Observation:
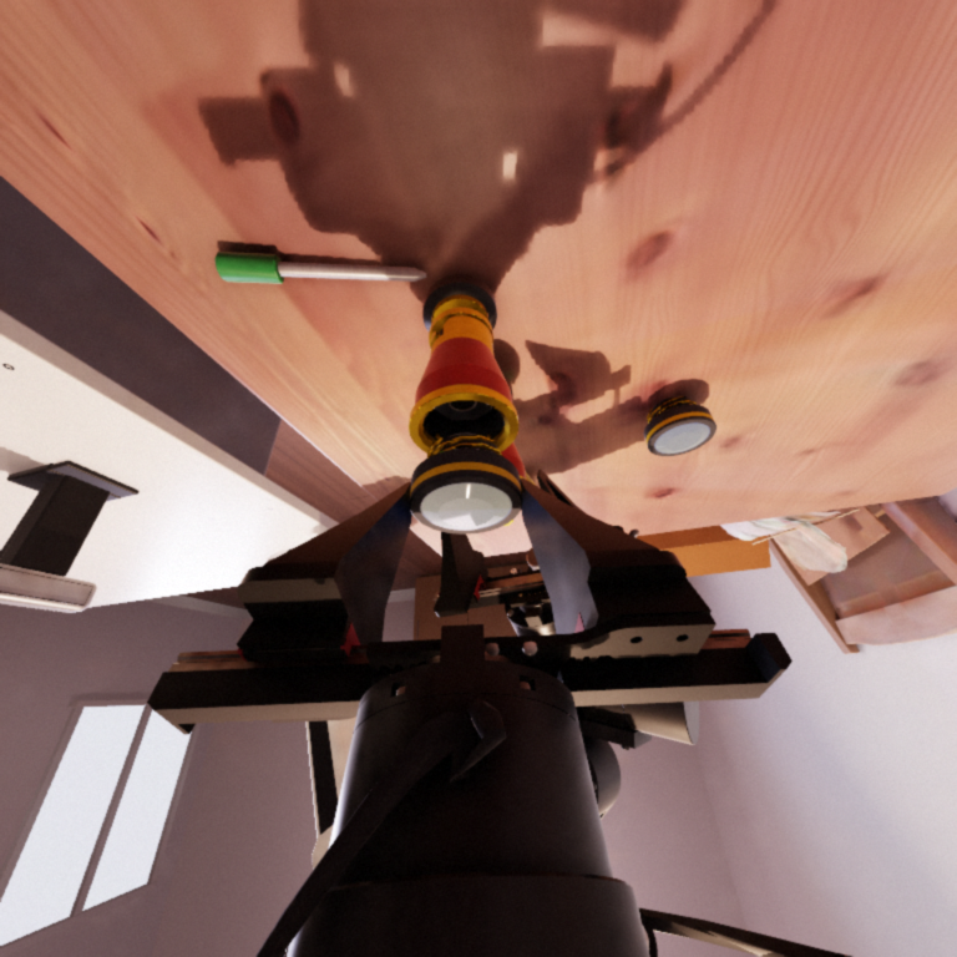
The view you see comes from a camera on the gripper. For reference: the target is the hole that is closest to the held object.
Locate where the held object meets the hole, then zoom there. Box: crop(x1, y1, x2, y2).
crop(400, 360, 570, 530)
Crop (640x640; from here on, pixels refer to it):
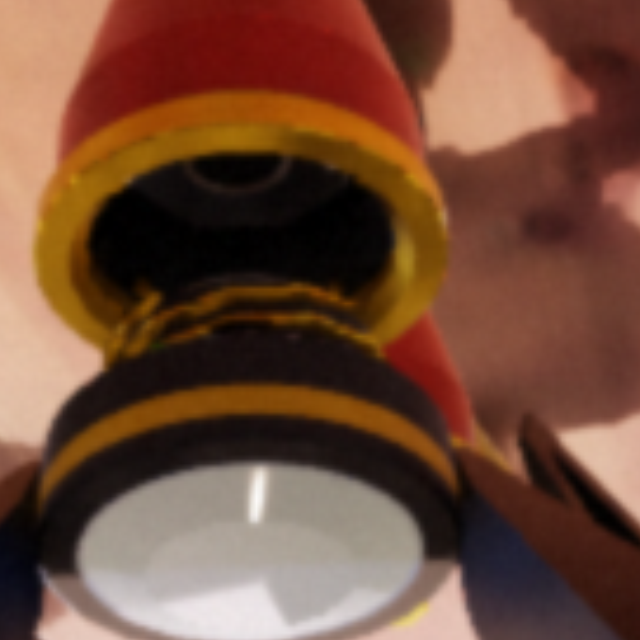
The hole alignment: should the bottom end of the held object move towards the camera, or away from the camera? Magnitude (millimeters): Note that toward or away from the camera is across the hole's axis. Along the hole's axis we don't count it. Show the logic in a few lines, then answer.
Leading end at (245, 341), hole at (242, 271)
Gap along the axis ≈ 3.2 mm
Pushed straight in, it lands at (244, 322)
Its miss has a component of 51.6 px away from the camera
Scale that way ≈ 4.51 px/mm
Offset = 51.6 / 4.51 = 11.4 mm
Answer: towards, 11.4 mm
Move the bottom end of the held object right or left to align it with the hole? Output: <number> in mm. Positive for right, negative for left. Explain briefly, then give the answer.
Leading end at (245, 341), hole at (242, 271)
Gap along the axis ≈ 3.2 mm
Pushed straight in, it lands at (244, 322)
Its miss has a component of 0.6 px right
Scale that way ≈ 7.45 px/mm
Offset = 0.6 / 7.45 = 0.1 mm
Answer: -0.1
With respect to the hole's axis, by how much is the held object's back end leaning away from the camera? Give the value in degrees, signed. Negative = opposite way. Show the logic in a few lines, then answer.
Leading end at (245, 341)
30 mm back along its center line: (250, 527)
If it were straight, that would be at (251, 537)
The difference has a component of 9.4 px towards the camera
At about 3.68 px/mm, that's 9.4 / 3.68 = 2.6 mm
Its back end leans asin(2.6 / 30) = 5° that way, so its leading end points away from the camera
Answer: -5
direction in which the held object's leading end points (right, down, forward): [-0.04, -0.81, 0.58]
